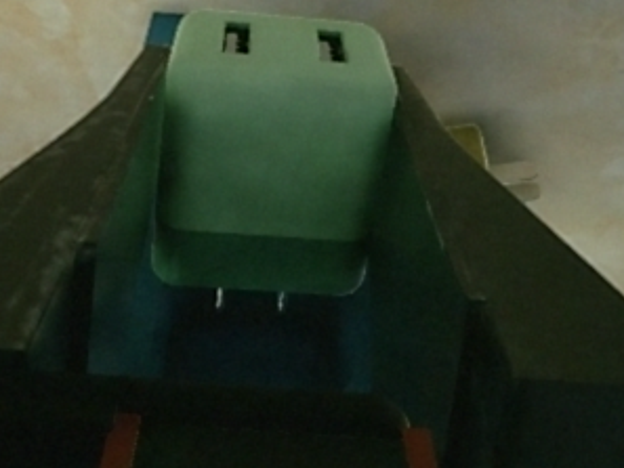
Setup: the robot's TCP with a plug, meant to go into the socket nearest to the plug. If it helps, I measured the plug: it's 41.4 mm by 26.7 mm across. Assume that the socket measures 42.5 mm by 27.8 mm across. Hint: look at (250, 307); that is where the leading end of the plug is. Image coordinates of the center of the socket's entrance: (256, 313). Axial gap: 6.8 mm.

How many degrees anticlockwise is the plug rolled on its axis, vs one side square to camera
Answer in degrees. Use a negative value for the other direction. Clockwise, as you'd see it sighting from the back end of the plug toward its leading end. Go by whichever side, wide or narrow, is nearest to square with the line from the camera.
5
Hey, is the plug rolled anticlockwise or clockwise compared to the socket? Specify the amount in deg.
Anticlockwise, 2°
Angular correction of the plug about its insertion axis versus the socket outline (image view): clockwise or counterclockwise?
clockwise
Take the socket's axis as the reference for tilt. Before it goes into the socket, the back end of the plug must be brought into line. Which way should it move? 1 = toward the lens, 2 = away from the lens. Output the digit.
1
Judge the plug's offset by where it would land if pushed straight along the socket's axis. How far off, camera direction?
1.8 mm too close to the camera.
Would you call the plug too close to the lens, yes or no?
Yes
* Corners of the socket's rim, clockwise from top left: (170, 241), (352, 256), (355, 396), (145, 380)
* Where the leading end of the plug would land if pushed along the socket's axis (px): (248, 321)
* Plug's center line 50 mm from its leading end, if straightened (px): (265, 173)
